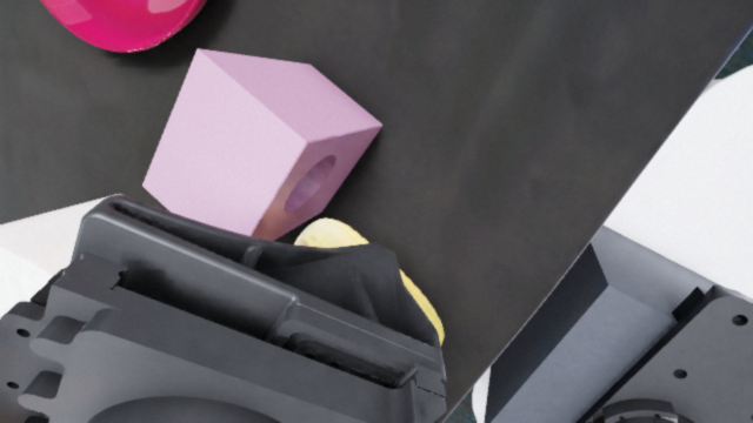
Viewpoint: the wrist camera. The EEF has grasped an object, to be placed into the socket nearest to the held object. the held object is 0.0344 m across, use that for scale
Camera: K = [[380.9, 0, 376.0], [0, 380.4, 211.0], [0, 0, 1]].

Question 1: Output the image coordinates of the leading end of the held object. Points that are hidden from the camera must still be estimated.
[302, 232]
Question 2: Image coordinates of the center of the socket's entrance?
[310, 183]
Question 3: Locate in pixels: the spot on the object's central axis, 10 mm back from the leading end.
[318, 245]
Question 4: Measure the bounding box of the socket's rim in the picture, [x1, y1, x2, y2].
[284, 154, 336, 212]
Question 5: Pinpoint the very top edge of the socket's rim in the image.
[336, 156]
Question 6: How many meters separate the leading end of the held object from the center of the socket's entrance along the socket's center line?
0.0133 m
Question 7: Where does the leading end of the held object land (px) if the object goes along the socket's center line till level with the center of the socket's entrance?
[282, 215]
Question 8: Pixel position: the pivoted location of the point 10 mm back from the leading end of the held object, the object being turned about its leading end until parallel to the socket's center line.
[317, 246]
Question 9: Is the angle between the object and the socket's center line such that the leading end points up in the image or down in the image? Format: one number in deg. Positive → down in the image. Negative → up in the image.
2
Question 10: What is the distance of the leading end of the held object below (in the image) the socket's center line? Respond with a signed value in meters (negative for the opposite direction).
0.0208
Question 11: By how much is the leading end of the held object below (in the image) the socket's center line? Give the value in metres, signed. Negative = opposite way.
0.0208
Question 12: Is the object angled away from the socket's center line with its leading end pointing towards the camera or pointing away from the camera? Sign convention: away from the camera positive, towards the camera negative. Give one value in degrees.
1
